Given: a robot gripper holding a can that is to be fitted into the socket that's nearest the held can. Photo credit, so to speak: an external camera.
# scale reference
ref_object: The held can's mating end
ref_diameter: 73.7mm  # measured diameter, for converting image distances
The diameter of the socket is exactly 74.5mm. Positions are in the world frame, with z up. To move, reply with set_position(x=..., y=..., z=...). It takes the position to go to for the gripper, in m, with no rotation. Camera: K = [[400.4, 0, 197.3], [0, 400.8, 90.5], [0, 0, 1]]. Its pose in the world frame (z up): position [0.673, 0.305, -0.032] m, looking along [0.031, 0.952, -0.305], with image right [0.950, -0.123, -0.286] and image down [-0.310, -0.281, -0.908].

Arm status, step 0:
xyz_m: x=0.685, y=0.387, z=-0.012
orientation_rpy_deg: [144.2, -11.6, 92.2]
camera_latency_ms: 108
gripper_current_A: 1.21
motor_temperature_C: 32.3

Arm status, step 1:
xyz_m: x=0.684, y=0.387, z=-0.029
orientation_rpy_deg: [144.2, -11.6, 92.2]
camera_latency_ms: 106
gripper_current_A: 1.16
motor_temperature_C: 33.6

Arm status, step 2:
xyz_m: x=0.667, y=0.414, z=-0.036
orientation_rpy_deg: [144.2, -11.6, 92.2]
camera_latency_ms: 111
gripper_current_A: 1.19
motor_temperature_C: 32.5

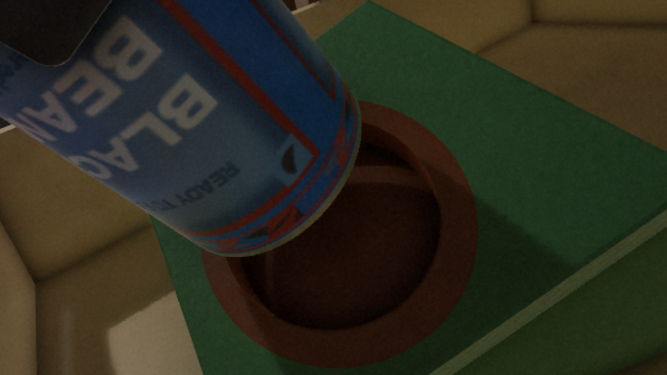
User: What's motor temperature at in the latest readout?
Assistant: 32.5 C
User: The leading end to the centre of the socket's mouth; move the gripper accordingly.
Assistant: set_position(x=0.680, y=0.407, z=-0.060)
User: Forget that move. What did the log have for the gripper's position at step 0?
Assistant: x=0.685, y=0.387, z=-0.012
